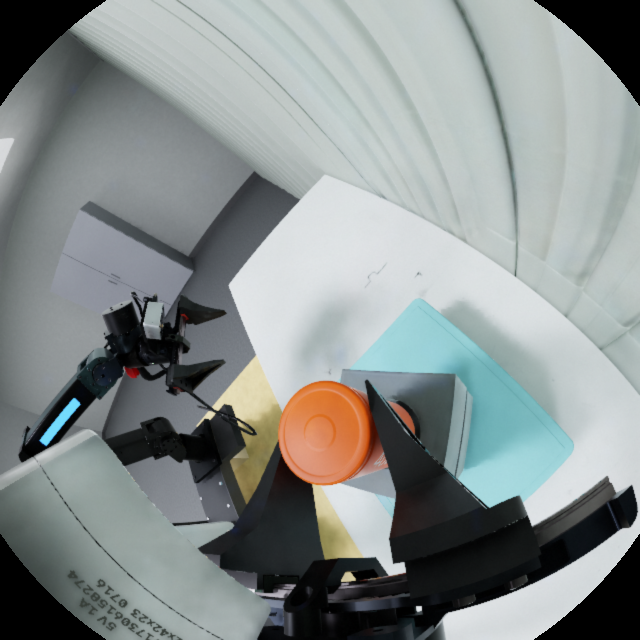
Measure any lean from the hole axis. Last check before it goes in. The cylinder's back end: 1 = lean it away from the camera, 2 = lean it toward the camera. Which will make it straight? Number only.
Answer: 1

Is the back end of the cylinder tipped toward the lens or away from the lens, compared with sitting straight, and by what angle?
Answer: Toward the lens, 4°
